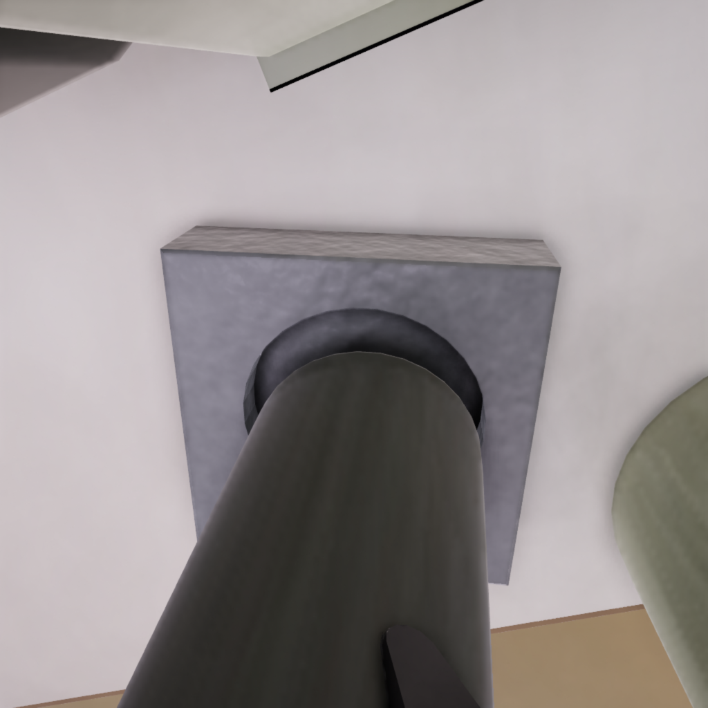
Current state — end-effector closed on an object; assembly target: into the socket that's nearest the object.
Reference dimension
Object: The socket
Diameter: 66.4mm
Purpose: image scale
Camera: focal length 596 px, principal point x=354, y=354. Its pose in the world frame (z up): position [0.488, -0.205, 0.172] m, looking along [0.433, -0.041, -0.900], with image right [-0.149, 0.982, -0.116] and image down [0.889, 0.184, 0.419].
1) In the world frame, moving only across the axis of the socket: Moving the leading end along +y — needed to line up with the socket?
no
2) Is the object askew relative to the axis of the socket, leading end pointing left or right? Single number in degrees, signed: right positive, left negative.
1
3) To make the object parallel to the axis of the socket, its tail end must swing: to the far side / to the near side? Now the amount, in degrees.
far side, 1°
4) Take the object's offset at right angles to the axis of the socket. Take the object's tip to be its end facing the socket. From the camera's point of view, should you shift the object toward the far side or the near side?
The near side
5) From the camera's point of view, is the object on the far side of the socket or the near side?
The far side
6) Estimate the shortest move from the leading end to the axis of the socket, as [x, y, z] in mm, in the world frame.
[-7.4, -2.8, 0.0]
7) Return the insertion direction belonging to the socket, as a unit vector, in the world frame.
[0.00, 0.00, -1.00]
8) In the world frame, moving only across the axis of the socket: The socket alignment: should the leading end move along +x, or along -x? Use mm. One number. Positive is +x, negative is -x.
-7.4
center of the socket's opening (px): x=361, y=422
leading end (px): x=366, y=450
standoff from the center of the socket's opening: 2.4 mm
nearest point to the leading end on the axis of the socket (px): x=360, y=426
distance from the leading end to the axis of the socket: 7.9 mm
